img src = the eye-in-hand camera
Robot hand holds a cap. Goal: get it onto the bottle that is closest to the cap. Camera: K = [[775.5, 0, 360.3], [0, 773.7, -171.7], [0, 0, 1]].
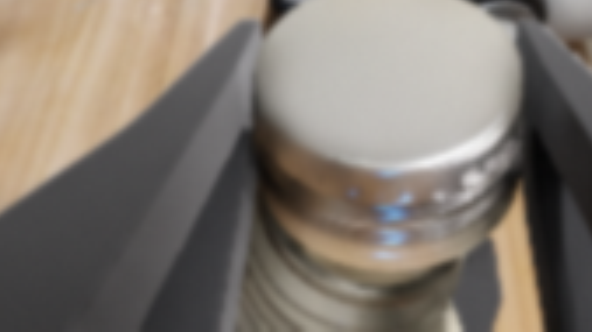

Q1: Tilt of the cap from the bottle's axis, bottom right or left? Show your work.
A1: Bottom at (387, 147)
10 mm back along its center line: (388, 96)
If it were straight, that would be at (405, 99)
The difference has a component of 16.9 px left
At about 7.16 px/mm, that's 16.9 / 7.16 = 2.4 mm
Its rear end leans asin(2.4 / 10) = 14° that way, so its bottom points right
So: Right
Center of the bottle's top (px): (367, 190)
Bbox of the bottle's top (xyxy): [259, 105, 471, 298]
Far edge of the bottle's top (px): (394, 114)
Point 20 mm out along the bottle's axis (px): (400, 96)
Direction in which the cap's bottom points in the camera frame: [0.01, 0.90, 0.43]
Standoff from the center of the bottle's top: 10.2 mm
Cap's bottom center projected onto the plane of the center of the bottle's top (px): (371, 193)
